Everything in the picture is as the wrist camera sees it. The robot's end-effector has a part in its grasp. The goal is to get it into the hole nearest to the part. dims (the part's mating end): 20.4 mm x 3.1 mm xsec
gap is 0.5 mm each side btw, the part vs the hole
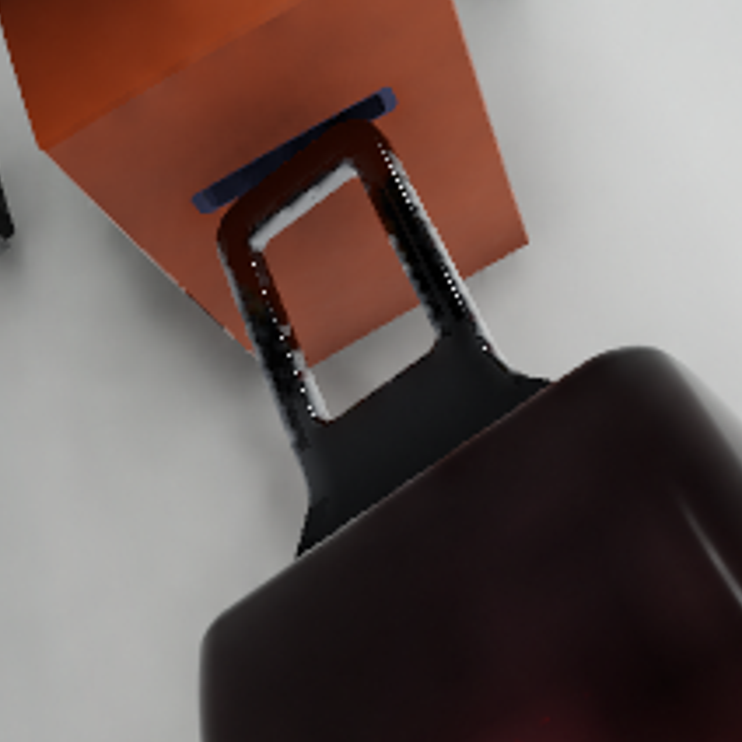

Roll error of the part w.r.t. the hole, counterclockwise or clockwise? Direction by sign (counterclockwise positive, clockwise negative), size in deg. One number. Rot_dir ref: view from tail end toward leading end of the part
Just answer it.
13
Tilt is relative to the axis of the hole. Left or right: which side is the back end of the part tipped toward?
Left
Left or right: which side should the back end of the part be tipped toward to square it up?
Right
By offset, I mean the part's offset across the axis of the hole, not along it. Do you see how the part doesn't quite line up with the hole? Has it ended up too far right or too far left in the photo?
It's ended up too far left.
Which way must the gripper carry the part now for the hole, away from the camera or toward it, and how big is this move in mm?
Away from the camera, 4.6 mm.
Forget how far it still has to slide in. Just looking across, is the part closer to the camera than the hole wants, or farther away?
closer
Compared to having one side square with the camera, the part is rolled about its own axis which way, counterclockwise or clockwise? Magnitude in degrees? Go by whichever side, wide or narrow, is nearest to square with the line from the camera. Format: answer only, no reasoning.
Counterclockwise, 19 deg
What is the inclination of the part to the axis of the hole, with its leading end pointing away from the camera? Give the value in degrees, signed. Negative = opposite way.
9
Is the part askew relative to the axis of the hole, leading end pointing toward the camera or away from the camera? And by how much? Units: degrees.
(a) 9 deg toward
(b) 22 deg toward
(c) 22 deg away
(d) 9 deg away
d
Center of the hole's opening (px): (294,151)
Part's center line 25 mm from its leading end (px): (375,360)
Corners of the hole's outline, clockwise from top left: (200,192), (378,91), (387,111), (214,209)
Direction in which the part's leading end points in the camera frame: [-0.48, -0.75, 0.45]
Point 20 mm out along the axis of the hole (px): (371,302)
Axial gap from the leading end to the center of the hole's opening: 4.7 mm
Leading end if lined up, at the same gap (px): (311,184)
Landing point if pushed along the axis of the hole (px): (272,134)
